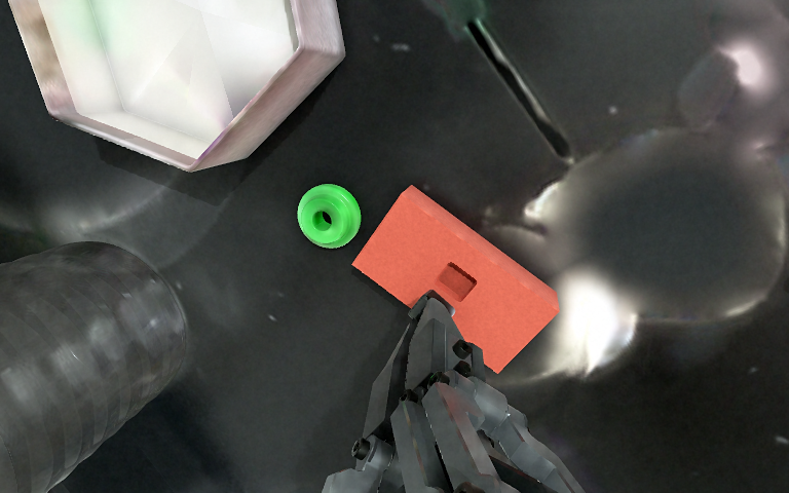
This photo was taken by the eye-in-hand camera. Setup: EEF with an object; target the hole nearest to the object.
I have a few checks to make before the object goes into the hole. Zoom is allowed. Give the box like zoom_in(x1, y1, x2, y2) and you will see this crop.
zoom_in(390, 250, 500, 360)
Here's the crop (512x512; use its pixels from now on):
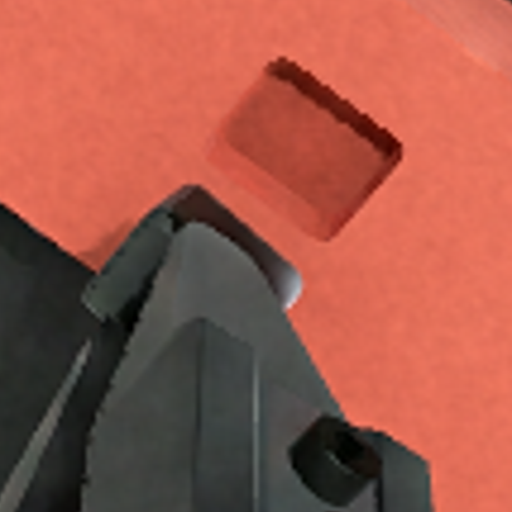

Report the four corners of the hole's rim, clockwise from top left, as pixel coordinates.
(279, 50), (412, 149), (325, 248), (195, 152)

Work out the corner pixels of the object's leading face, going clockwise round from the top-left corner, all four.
(194, 171), (315, 277), (234, 369), (118, 264)

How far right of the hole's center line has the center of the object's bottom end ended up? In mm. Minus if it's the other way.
-3.6

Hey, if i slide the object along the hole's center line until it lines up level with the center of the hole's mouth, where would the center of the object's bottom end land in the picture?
(258, 162)

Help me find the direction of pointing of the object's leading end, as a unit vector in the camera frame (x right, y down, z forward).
[0.40, -0.17, 0.90]

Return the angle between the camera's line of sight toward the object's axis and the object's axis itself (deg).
25.7

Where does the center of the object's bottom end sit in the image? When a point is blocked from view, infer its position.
(214, 271)

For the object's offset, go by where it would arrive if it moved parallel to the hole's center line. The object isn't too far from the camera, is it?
Yes, it is.

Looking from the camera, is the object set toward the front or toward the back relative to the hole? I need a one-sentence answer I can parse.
It is set toward the back.

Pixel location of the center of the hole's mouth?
(302, 150)
